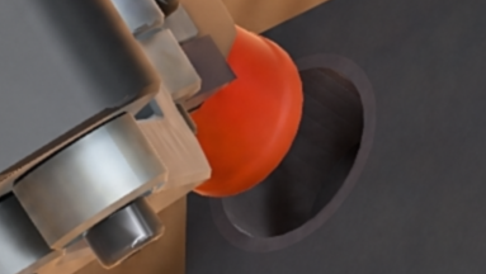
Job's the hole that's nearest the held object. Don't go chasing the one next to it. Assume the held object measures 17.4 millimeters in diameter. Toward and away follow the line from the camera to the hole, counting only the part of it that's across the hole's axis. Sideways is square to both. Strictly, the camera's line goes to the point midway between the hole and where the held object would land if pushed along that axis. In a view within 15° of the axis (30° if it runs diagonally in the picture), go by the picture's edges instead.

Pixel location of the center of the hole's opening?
[291, 152]
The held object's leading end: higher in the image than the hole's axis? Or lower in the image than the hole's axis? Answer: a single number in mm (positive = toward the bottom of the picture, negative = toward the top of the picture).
0.2
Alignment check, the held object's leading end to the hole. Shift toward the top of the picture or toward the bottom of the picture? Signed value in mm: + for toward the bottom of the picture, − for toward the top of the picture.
-0.2
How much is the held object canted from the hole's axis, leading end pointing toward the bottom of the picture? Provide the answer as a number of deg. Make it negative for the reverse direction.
-3
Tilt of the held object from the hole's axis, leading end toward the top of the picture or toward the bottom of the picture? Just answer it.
up
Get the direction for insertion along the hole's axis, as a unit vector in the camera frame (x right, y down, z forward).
[0.64, 0.39, 0.66]
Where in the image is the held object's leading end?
[235, 118]
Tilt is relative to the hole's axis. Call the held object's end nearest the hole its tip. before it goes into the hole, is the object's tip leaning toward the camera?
no
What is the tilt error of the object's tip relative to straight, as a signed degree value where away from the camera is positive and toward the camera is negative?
+9°
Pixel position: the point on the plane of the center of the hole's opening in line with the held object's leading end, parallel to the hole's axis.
[289, 153]
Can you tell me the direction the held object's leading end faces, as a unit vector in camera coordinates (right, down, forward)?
[0.57, 0.28, 0.77]
